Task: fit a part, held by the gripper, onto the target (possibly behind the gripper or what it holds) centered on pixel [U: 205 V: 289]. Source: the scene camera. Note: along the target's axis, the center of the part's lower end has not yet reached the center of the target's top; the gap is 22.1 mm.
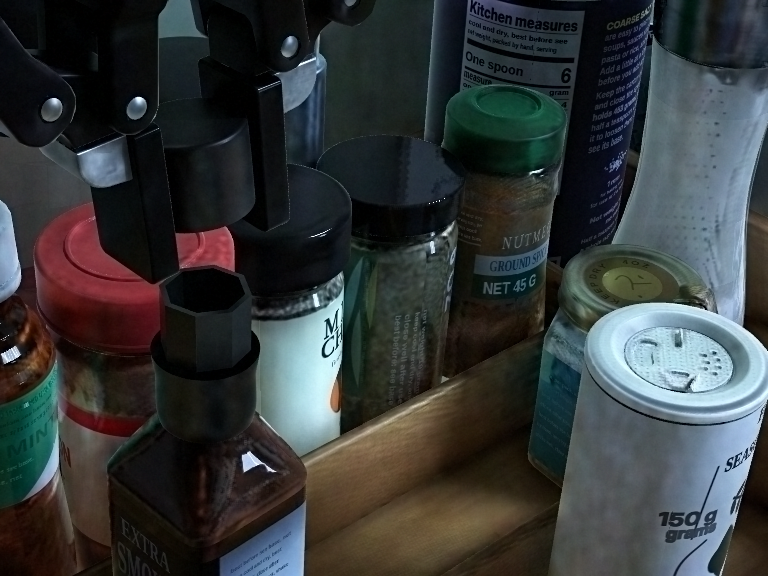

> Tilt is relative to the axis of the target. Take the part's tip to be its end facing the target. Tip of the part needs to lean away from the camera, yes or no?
Yes
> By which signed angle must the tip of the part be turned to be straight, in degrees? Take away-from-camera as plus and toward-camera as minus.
+3°
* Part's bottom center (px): (197, 204)
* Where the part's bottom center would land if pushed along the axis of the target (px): (199, 286)
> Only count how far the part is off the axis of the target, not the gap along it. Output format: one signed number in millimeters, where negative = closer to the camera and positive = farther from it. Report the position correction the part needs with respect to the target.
-1.2
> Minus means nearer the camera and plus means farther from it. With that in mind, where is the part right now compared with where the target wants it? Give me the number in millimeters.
+1.2 mm
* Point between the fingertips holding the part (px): (197, 236)
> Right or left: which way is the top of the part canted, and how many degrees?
Left, 7 degrees
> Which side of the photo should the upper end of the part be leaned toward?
The right.
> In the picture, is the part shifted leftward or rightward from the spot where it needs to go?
It's shifted leftward.
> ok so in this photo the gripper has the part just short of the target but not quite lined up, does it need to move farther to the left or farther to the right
farther to the right
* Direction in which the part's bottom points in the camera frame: [0.07, 0.85, 0.52]
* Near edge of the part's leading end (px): (197, 233)
